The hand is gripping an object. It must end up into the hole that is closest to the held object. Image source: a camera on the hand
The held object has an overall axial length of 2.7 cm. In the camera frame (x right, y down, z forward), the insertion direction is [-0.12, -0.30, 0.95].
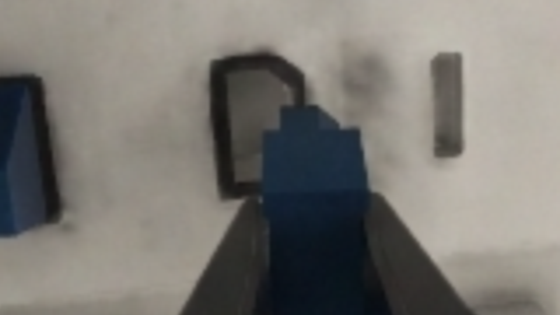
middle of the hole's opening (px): (262, 126)
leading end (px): (310, 159)
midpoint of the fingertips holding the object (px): (307, 216)
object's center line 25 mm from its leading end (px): (317, 263)
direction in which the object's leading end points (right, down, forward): [0.00, -0.37, 0.93]
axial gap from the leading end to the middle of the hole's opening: 14 mm
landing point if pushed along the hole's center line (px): (296, 120)
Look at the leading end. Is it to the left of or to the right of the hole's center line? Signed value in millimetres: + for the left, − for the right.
-5
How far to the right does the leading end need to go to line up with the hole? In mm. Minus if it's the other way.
-5
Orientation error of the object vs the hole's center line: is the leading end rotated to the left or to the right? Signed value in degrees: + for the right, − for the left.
7.6
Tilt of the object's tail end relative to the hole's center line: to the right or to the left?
left
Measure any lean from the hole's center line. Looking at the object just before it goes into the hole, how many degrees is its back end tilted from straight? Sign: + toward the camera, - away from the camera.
-1.9°
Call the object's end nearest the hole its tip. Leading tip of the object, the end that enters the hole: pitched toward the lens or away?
Toward the lens
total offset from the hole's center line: 5 mm
